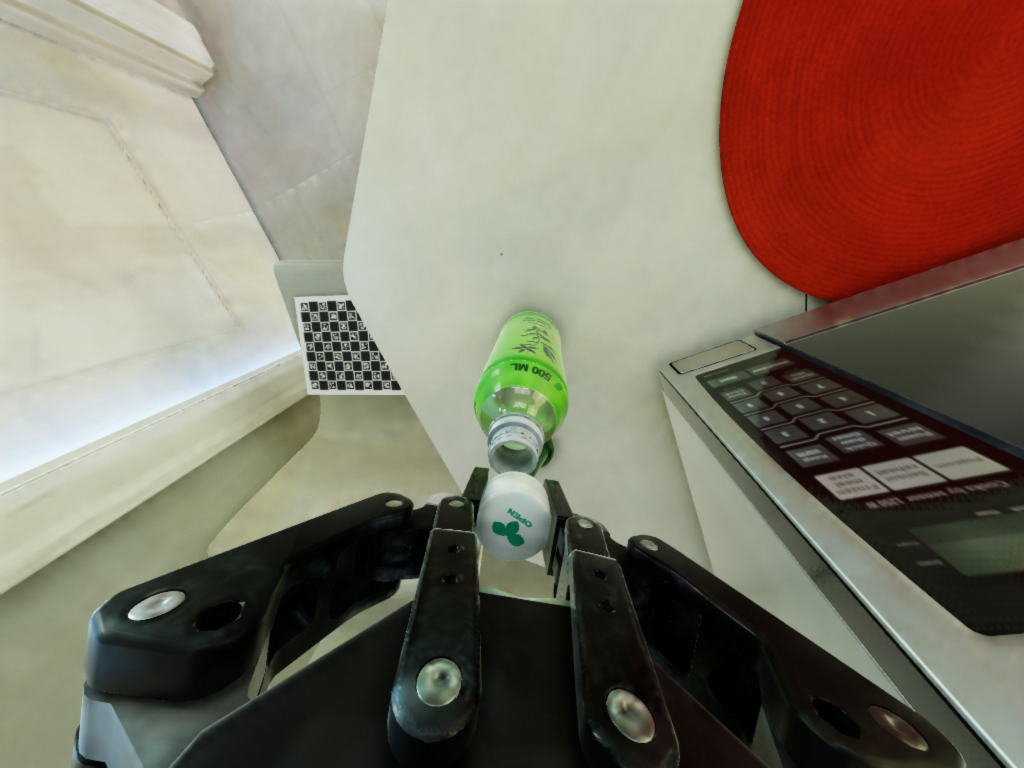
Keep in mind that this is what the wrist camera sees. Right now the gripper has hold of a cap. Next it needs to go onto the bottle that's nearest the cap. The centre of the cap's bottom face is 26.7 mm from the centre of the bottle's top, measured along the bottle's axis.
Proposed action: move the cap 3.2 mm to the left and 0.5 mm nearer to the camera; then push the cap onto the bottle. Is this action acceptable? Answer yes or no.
No. Tilt the cap's back end 2° to the left and 20° further from the camera, pivoting on its leading end. Then make that move, and guide it straight on.
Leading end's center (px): [514, 503]
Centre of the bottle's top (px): [512, 460]
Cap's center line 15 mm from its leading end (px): [513, 523]
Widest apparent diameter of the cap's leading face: 69 px
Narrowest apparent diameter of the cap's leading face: 65 px
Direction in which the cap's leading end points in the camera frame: [0.02, -0.12, 0.99]
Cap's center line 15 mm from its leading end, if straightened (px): [510, 534]
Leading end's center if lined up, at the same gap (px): [506, 501]
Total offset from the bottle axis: 3.3 mm
